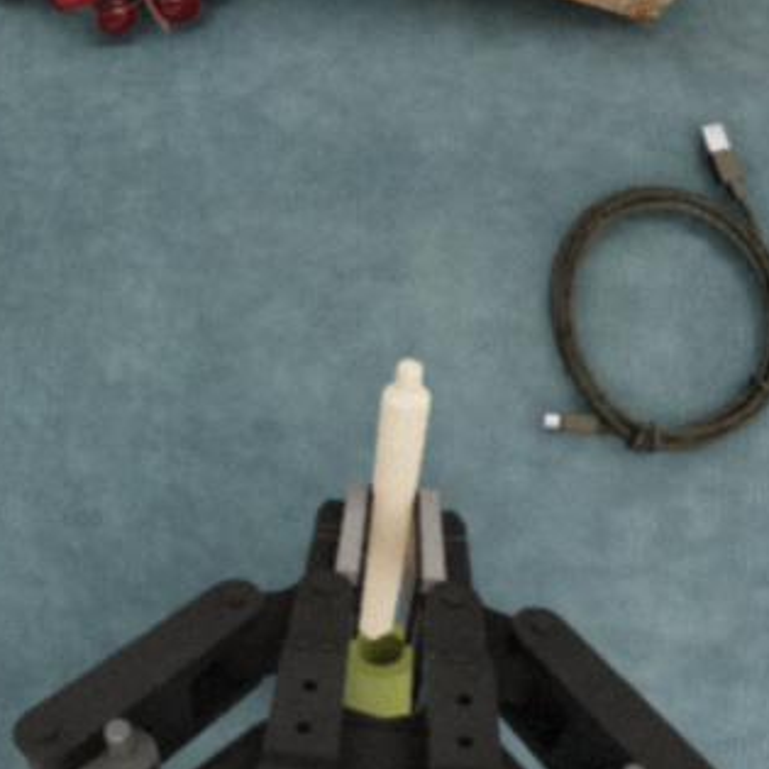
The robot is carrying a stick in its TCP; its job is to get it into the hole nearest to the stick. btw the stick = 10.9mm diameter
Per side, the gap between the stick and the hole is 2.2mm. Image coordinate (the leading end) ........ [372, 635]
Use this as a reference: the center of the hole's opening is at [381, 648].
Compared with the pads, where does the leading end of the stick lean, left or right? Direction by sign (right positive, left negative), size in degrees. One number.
0
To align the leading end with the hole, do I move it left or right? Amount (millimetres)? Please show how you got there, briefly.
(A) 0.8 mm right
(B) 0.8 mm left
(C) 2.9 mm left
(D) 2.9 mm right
Leading end at [372, 635], hole at [381, 648]
Gap along the axis ≈ 9.8 mm
Pushed straight in, it lands at [372, 655]
Its miss has a component of 8.9 px left
Scale that way ≈ 3.07 px/mm
Offset = 8.9 / 3.07 = 2.9 mm
Answer: D
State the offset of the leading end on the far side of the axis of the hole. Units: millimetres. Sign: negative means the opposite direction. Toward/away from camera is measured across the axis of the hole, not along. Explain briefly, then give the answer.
Leading end at [372, 635], hole at [381, 648]
Gap along the axis ≈ 9.8 mm
Pushed straight in, it lands at [372, 655]
Its miss has a component of 7.4 px towards the camera
Scale that way ≈ 2.25 px/mm
Offset = 7.4 / 2.25 = 3.3 mm
Answer: -3.3
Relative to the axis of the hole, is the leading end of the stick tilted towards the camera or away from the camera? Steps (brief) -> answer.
If it were straight, the stick would be seen about 43° from end-on
It's seen about 37° from end-on
Its rear end leans 43 - 37 = 6° towards the camera, so its leading end points away from the camera
Answer: away
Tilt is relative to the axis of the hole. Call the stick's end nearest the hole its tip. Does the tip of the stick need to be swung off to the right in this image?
Yes.
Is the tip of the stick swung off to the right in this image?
No.
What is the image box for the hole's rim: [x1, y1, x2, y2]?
[357, 631, 404, 666]
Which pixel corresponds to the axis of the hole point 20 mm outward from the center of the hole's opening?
[382, 605]
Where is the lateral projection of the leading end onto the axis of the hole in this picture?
[382, 628]
